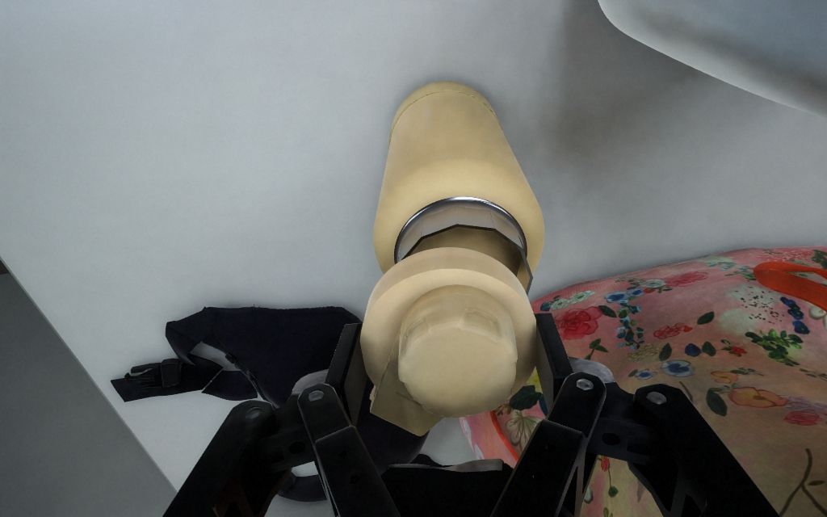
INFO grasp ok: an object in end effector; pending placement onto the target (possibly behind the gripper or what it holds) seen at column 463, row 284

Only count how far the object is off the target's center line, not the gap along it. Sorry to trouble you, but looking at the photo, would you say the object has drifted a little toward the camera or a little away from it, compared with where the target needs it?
away
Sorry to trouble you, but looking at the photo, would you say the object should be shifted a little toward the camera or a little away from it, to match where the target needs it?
toward
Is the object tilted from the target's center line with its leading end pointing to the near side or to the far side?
Far side
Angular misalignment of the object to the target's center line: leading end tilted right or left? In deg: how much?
0°
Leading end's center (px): x=447, y=321
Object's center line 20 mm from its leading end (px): x=448, y=350
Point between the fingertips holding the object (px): x=448, y=328
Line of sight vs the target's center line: 35°
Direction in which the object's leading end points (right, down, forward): [0.04, -0.42, 0.91]
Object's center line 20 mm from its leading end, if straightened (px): x=449, y=354
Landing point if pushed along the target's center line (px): x=445, y=291
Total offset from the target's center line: 9 mm
